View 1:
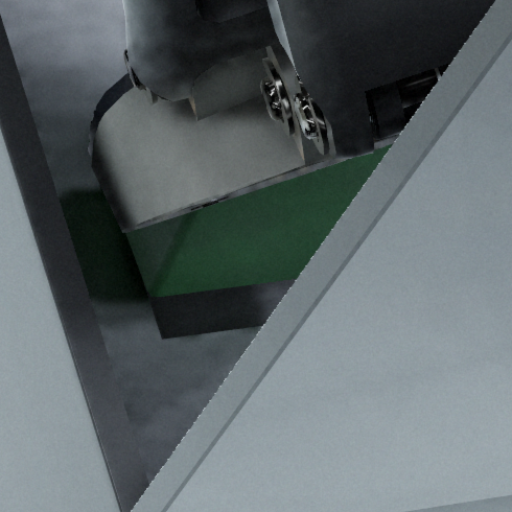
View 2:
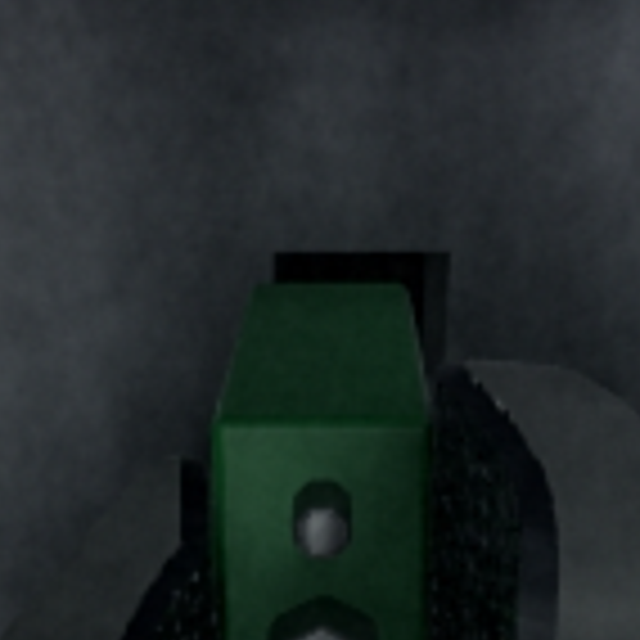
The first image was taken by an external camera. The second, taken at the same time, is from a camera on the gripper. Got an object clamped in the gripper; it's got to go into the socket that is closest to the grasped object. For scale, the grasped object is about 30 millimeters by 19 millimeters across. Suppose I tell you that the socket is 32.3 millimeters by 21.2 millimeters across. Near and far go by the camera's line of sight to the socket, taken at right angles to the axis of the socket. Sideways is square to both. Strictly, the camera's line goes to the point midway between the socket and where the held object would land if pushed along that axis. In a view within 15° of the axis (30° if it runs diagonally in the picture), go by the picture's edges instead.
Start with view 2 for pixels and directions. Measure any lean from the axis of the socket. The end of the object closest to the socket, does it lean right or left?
It leans right.
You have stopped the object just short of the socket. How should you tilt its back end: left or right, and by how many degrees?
Right, 3°
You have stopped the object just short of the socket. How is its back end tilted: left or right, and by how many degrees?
Left, 3°
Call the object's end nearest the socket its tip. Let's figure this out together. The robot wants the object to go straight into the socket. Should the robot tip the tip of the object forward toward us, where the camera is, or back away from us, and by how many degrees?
Forward toward us, 2 degrees.
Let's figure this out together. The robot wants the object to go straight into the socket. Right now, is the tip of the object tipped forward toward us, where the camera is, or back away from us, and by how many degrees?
Back away from us, 2 degrees.
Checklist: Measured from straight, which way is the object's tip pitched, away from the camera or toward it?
The tip is pitched 2° away from the camera.
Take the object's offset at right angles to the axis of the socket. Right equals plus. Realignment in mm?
3.9 mm
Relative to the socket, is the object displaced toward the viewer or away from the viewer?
Away from the viewer
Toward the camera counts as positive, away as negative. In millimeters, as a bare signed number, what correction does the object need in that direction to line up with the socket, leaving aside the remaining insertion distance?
1.7
